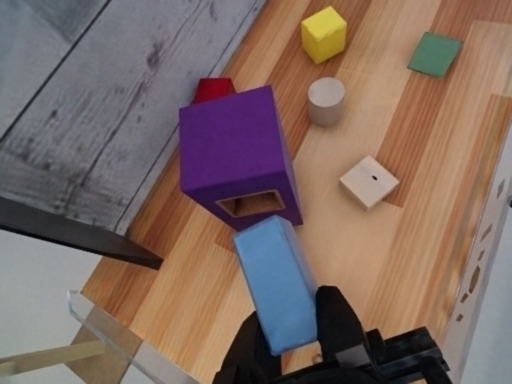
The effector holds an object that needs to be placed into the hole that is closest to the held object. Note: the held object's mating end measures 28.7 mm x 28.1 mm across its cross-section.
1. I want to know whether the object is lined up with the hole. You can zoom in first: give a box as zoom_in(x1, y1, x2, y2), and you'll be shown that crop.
zoom_in(100, 110, 360, 370)
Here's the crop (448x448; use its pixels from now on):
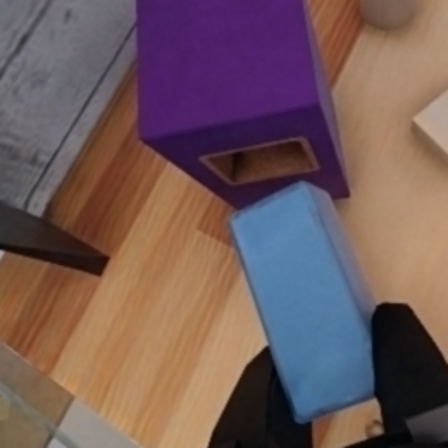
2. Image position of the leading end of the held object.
[278, 202]
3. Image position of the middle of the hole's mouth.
[263, 163]
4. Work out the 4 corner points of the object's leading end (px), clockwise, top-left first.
[223, 216], [303, 177], [328, 190], [259, 223]
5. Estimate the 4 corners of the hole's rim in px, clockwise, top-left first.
[205, 158], [299, 139], [314, 168], [234, 183]
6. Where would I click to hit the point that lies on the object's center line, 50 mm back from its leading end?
[340, 360]
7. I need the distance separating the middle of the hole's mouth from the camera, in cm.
16.0 cm
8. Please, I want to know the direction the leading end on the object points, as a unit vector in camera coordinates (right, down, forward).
[-0.35, -0.86, 0.36]
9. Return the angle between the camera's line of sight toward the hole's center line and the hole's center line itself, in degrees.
71 degrees
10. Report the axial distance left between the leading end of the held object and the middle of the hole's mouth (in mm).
13 mm
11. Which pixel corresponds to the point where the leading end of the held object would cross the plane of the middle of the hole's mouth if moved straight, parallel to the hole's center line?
[274, 165]
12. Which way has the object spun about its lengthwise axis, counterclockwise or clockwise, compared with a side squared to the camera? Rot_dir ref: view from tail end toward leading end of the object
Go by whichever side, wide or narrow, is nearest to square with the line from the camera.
counterclockwise
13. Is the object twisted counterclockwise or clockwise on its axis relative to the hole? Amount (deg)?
counterclockwise, 10 degrees
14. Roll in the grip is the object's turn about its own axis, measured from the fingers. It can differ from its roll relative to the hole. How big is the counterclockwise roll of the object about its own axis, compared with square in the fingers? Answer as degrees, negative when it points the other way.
1
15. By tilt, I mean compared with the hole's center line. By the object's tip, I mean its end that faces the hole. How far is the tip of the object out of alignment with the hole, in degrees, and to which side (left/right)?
14 degrees, left
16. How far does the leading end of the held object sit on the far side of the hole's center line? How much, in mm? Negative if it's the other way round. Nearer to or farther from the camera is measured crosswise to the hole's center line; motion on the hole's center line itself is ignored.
4
